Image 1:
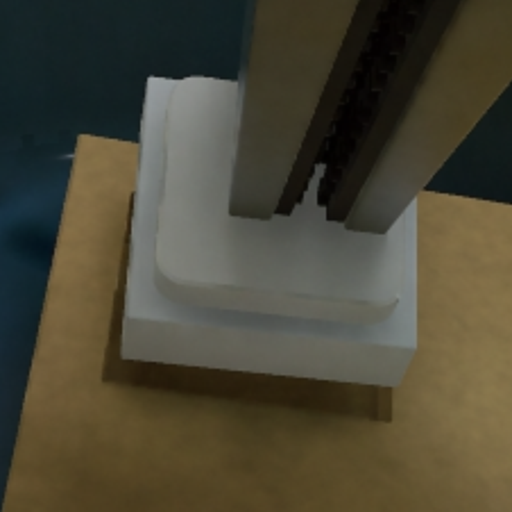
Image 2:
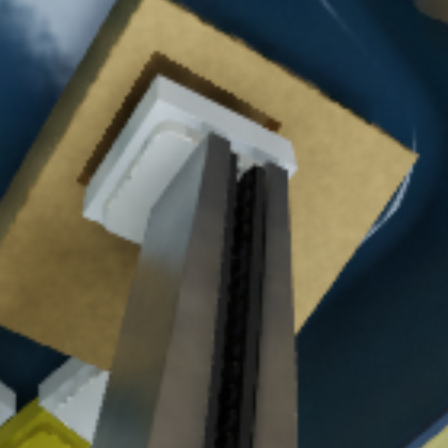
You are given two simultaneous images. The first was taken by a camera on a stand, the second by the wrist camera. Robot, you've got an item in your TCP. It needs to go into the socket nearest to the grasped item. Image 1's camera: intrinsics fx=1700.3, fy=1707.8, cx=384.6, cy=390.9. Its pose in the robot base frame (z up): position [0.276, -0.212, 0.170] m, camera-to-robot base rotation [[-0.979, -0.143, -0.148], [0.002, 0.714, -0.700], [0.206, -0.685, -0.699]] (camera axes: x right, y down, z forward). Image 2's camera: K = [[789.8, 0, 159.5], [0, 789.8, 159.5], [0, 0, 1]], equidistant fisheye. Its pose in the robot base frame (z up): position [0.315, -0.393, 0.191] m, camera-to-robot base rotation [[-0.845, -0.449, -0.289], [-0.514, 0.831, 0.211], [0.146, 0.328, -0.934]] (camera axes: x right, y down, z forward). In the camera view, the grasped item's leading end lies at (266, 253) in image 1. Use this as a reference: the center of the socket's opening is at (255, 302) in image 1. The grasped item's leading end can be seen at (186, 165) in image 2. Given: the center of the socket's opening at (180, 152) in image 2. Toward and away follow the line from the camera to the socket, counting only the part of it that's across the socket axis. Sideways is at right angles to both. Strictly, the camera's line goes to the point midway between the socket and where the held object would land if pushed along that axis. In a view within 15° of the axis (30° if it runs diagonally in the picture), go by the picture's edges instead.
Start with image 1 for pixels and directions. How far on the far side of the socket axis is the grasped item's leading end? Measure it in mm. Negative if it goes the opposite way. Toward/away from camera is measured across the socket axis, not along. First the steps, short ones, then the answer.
Image 1: leading end at (266, 253), socket at (255, 302)
Image 2: leading end at (186, 165), socket at (180, 152)
Let g be the gap along the axis, d the offset away from image 1's camera, and s the offset to the right in image 1
s ≈ 0.1 mm
In image 1 it looks 5.7 mm out along the axis: 0.74 g + 0.68 d = 5.7
In image 2 it looks 0.0 mm across the axis (right is positive): 0.89 d + 0.45 s = 0.0
Solving: g = 7.7 mm, d = -0.1 mm
So: -0.1
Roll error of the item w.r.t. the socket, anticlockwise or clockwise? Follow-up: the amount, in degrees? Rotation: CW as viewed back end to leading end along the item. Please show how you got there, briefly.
Across its leading end, its midline runs from (130, 237) to (399, 269)
Matched to the socket, that would run from (131, 231) to (399, 275)
So it's rolled about 3° anticlockwise
So: 3° anticlockwise
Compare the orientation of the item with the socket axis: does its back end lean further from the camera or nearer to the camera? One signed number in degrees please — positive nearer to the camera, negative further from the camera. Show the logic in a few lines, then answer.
If it were straight, the item would be seen about 49° from end-on
It's seen about 32° from end-on
Its back end leans 49 - 32 = 17° nearer to the camera, so its leading end points further from the camera
So: 17
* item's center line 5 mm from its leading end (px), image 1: (273, 230)
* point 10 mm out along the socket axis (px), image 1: (269, 238)
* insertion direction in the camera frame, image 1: [-0.21, 0.69, 0.70]
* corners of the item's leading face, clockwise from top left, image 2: (157, 73), (291, 141), (211, 243), (85, 187)
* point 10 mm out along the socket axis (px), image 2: (188, 168)
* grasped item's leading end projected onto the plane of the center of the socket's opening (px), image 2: (180, 152)
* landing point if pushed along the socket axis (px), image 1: (256, 302)
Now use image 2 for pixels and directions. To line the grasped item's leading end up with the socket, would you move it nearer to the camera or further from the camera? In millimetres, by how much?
0.1 mm nearer
